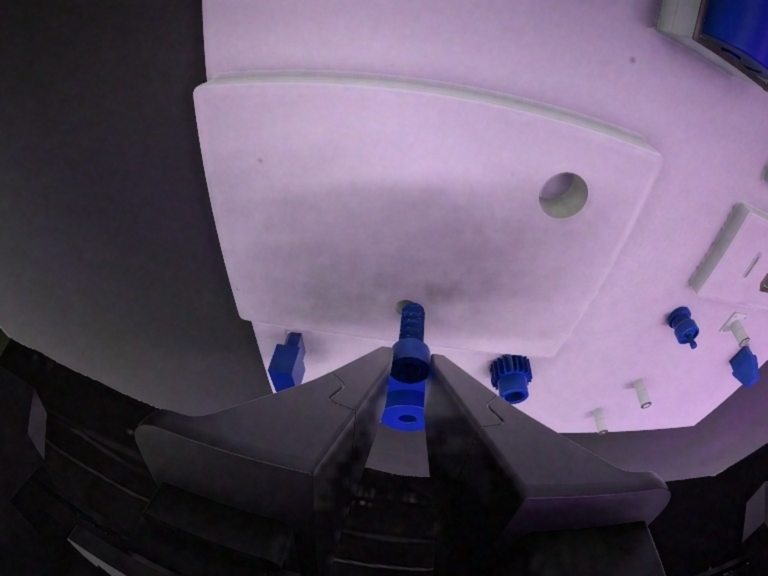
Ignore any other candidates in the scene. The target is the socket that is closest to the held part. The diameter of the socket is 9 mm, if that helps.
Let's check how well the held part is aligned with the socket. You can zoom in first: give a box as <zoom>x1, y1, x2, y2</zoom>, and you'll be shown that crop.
<zoom>330, 230, 490, 390</zoom>
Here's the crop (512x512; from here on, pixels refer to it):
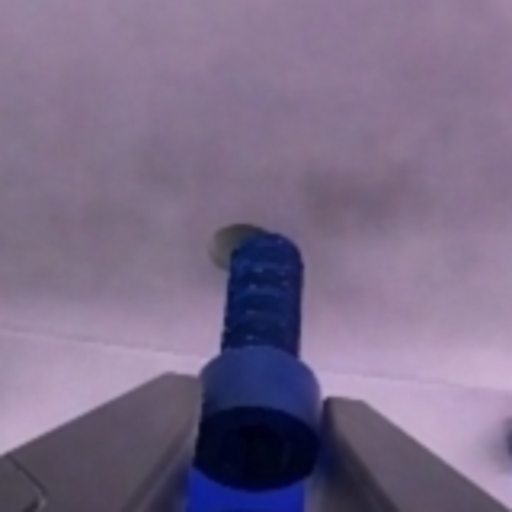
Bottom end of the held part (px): [267, 260]
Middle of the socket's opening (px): [243, 251]
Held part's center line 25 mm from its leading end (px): [259, 424]
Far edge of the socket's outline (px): [242, 275]
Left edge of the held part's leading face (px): [230, 258]
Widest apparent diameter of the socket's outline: 72 px
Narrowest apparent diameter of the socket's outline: 50 px
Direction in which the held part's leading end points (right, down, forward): [0.09, -0.58, 0.81]
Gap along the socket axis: 10 mm
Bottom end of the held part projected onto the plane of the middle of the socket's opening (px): [270, 202]
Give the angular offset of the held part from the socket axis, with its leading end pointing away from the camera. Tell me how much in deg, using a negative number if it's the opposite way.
7
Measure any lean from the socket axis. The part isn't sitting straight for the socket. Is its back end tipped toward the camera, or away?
Toward
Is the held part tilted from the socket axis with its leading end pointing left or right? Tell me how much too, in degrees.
0 degrees
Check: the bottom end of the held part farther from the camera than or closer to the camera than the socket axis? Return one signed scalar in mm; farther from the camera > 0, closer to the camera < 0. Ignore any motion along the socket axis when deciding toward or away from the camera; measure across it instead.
-9
